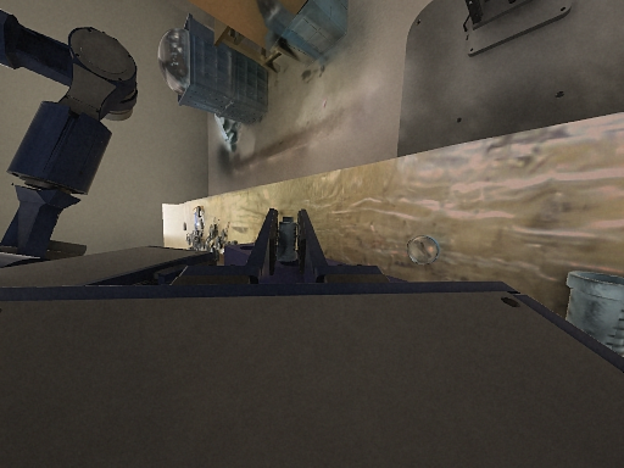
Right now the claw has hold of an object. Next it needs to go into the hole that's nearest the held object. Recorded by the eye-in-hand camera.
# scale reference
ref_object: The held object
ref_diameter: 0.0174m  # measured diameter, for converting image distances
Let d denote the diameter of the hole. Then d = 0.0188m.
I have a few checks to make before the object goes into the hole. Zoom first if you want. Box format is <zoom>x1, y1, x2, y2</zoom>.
<zoom>230, 180, 360, 310</zoom>
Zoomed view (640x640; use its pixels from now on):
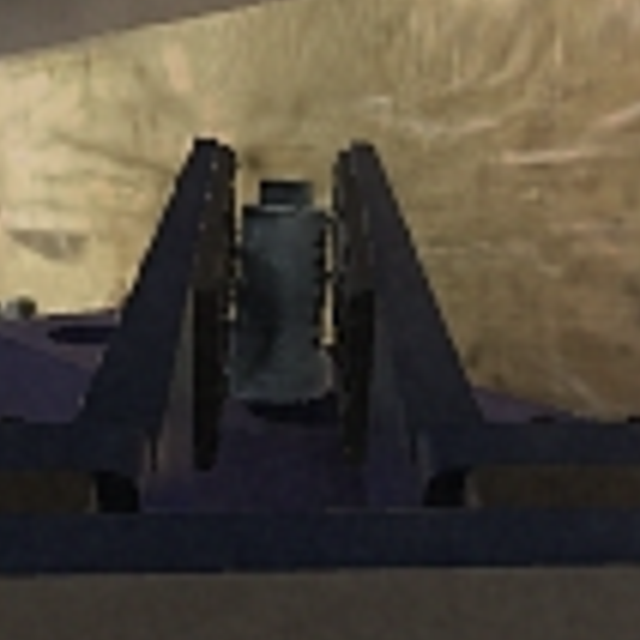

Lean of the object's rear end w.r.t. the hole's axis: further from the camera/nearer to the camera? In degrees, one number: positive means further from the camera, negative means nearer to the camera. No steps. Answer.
-2

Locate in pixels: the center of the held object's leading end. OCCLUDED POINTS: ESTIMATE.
(275, 385)

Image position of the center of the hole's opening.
(307, 407)

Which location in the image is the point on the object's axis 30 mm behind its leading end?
(286, 202)

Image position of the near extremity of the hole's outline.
(307, 425)

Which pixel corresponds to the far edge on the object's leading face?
(277, 370)

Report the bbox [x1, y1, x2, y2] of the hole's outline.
[245, 390, 367, 426]

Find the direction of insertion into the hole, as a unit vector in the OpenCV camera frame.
[-0.07, 0.99, 0.14]

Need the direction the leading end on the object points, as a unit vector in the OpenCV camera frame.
[-0.08, 0.98, 0.18]

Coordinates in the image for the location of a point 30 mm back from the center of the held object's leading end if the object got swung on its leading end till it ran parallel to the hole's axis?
(285, 201)

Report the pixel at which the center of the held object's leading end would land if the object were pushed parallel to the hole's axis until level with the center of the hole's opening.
(275, 390)
